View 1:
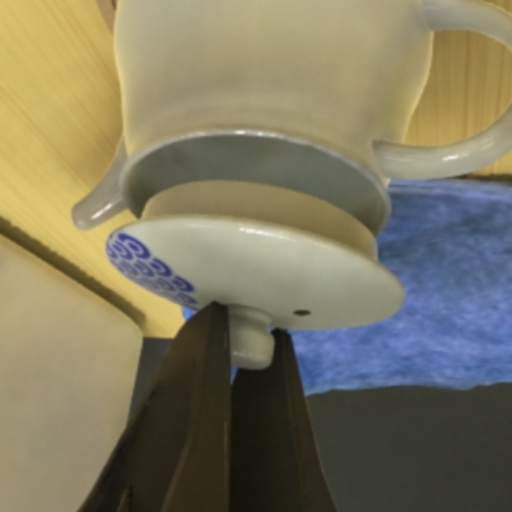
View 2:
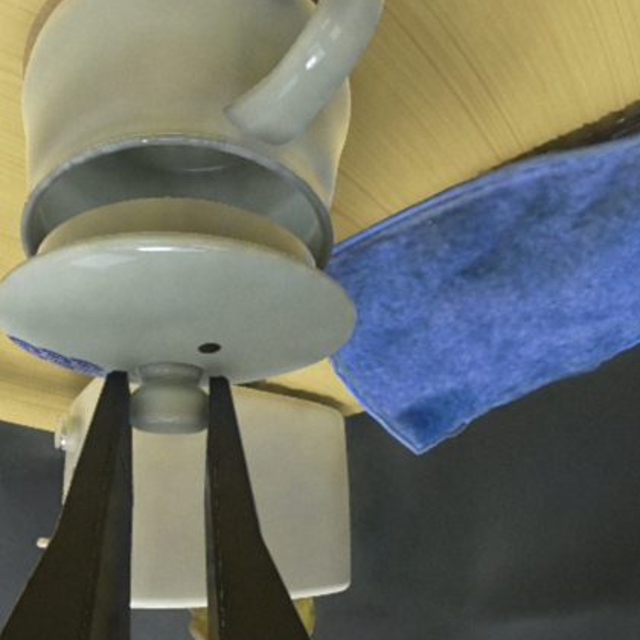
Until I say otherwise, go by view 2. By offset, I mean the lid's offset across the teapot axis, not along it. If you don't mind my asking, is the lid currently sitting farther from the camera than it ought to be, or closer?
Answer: closer
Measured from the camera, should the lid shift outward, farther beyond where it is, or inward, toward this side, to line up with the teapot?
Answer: Outward
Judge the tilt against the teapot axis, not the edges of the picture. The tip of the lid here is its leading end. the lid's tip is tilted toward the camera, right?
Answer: yes
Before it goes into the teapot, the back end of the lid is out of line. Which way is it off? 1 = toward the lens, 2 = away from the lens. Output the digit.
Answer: 2
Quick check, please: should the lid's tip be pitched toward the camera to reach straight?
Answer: No
